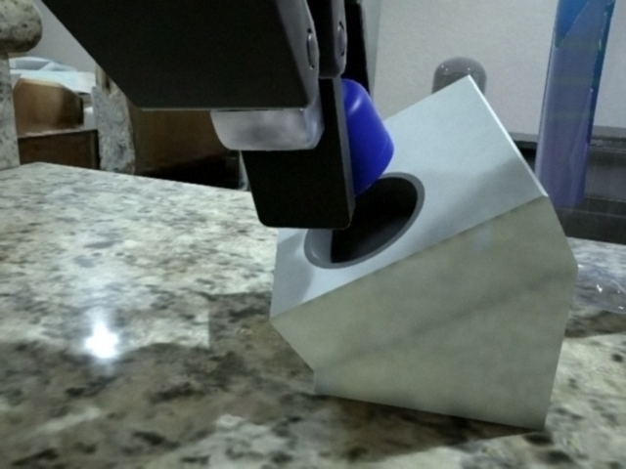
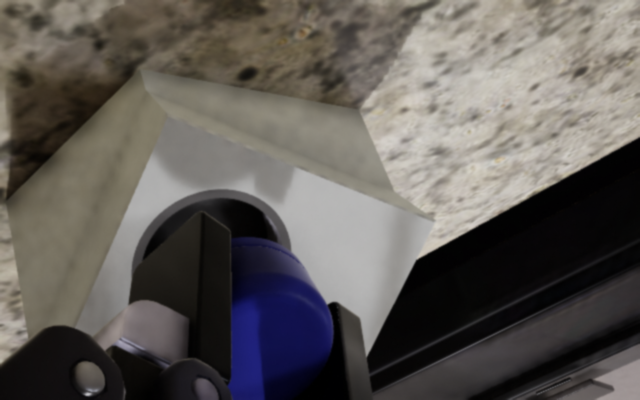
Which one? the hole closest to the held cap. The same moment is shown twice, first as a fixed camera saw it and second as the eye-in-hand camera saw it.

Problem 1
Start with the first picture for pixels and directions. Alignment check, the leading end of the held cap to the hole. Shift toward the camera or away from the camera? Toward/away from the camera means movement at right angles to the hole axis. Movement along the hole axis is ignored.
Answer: toward
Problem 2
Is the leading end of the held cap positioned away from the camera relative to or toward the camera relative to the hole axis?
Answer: away
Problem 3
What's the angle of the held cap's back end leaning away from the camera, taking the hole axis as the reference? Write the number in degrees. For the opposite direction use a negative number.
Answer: -3
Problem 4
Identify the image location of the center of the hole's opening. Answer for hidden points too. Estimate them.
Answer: (361, 217)
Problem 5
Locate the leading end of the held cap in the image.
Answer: (337, 170)
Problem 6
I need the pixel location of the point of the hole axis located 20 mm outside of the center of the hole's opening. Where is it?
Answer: (322, 160)
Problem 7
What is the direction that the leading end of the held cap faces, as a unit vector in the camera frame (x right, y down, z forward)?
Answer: [0.46, 0.70, 0.55]
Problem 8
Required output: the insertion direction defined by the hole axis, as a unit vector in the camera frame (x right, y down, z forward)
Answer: [0.52, 0.70, 0.49]
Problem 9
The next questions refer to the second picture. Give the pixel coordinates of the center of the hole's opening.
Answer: (214, 266)
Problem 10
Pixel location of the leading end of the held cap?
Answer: (238, 303)
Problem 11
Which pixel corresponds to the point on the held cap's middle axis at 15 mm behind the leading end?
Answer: (256, 344)
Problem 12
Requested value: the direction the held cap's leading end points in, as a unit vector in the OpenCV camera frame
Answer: [-0.32, -0.39, 0.87]
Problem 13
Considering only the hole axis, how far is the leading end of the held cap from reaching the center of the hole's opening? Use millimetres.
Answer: 14.9 mm
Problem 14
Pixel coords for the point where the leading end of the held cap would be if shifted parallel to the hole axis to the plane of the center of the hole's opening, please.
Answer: (218, 273)
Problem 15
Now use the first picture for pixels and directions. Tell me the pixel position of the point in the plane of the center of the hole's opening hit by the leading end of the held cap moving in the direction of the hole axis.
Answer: (365, 212)
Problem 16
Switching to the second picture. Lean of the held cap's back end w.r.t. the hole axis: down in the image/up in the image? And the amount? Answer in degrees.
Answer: down, 3°
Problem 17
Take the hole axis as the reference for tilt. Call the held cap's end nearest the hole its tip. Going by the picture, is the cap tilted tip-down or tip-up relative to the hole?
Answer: tip-up
